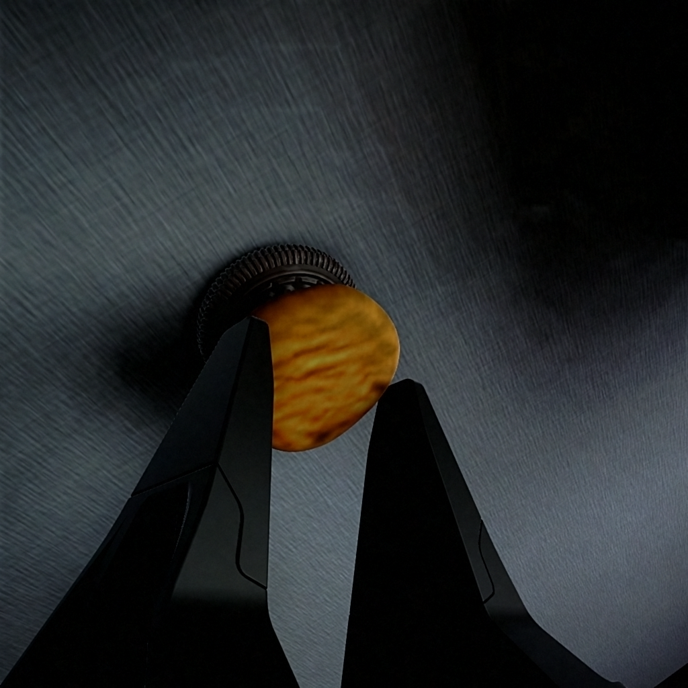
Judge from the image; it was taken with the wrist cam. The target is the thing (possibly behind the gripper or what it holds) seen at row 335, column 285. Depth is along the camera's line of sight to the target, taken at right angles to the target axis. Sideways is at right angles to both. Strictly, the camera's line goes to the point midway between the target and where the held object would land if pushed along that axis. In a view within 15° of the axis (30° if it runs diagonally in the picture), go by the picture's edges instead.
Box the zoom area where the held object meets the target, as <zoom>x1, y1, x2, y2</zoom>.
<zoom>120, 230, 440, 550</zoom>
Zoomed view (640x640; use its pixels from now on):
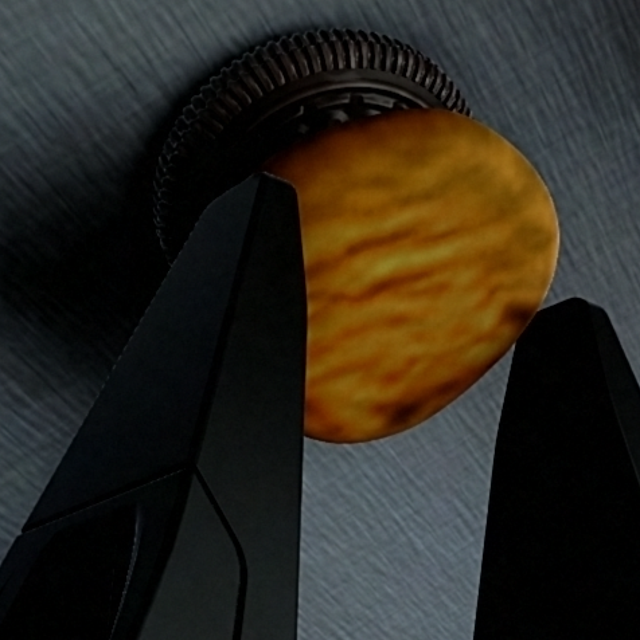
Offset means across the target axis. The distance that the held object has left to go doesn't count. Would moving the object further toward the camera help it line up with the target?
No
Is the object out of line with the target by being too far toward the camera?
Yes
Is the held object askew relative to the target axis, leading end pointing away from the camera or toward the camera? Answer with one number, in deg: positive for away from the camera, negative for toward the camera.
0
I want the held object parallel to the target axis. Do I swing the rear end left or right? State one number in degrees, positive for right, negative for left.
-1
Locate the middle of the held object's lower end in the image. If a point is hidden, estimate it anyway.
(371, 270)
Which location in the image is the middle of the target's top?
(331, 210)
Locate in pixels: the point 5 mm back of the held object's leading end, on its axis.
(388, 294)
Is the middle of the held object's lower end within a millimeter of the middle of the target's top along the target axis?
No
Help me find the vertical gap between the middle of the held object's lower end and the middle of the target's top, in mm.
17.1 mm
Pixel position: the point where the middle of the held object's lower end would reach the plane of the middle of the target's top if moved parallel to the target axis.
(323, 195)
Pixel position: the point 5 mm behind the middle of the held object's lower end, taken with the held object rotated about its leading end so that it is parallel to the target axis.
(387, 294)
